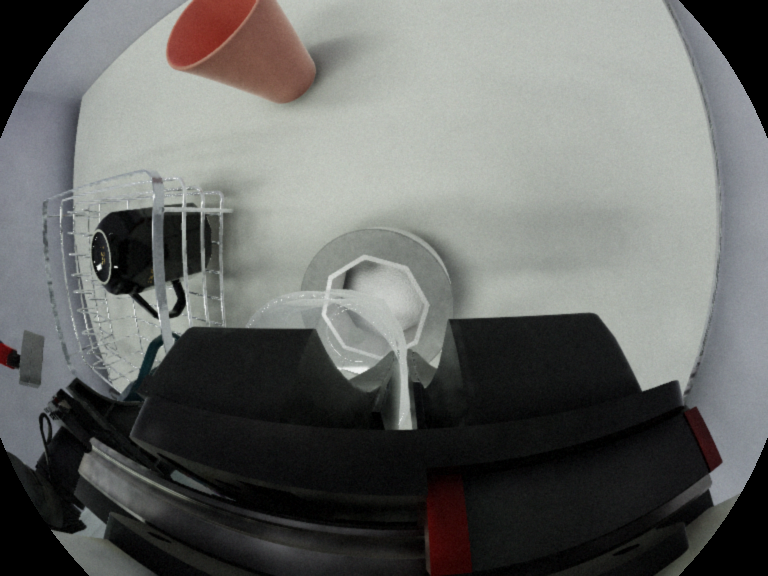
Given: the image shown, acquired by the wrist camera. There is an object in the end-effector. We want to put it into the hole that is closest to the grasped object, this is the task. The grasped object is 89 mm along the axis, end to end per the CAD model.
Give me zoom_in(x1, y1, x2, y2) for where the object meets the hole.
zoom_in(270, 240, 470, 440)
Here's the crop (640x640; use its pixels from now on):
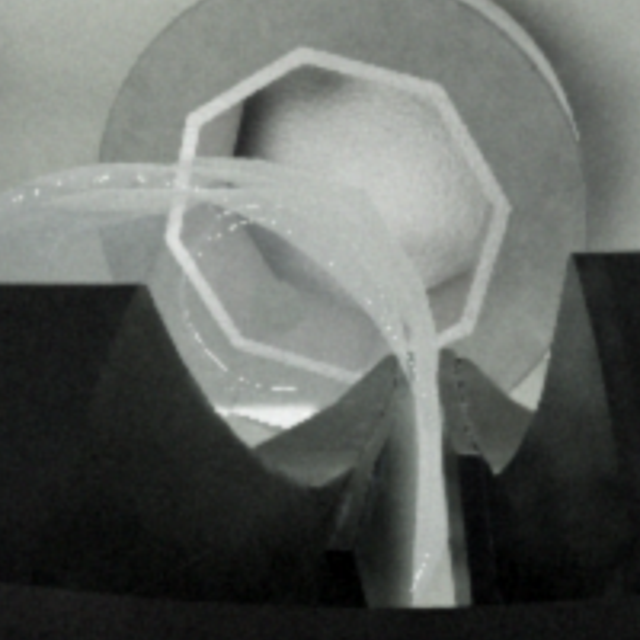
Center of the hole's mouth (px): (330, 225)
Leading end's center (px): (279, 302)
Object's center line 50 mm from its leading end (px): (219, 377)
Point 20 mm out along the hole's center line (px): (312, 253)
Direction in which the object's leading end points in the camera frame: [0.13, -0.11, 0.99]
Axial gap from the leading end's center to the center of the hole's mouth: 17 mm
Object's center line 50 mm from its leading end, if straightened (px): (210, 409)
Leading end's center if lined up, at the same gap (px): (315, 249)
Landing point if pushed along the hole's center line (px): (297, 276)
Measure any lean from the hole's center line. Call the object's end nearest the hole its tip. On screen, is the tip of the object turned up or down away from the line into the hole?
down
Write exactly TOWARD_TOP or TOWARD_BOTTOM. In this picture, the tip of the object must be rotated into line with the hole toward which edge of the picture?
TOWARD_TOP
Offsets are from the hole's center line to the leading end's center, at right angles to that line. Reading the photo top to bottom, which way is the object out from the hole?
Toward the bottom
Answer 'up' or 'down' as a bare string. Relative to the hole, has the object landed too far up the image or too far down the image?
down
